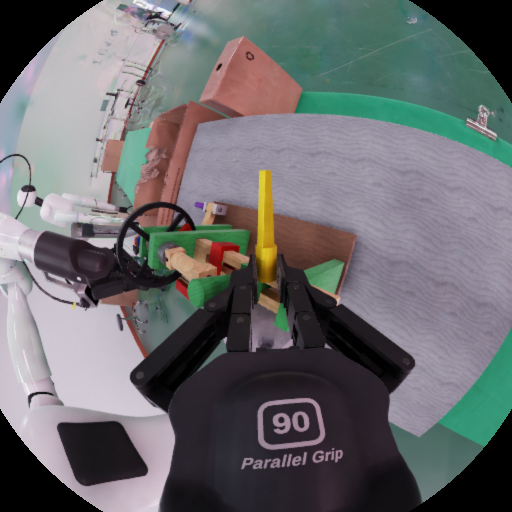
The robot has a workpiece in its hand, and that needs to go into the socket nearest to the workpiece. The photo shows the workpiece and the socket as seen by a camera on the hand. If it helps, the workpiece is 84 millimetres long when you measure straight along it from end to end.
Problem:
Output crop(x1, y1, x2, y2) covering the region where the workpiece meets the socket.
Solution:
crop(190, 200, 390, 400)
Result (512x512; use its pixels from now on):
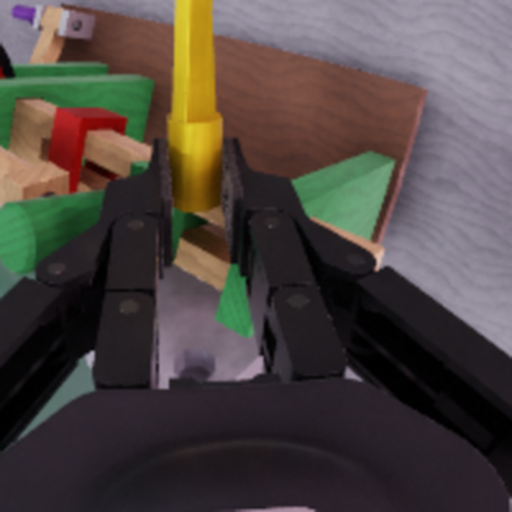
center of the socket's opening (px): (194, 365)
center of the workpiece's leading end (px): (194, 201)
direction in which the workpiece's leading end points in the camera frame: [0.02, 0.95, 0.32]
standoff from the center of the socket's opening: 81 mm
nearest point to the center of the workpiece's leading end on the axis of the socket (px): (194, 207)
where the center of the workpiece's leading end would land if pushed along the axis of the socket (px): (194, 358)
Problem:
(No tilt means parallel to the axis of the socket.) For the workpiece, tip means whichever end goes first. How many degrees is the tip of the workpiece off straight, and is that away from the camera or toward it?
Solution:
11°, toward the camera
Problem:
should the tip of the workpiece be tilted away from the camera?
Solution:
yes
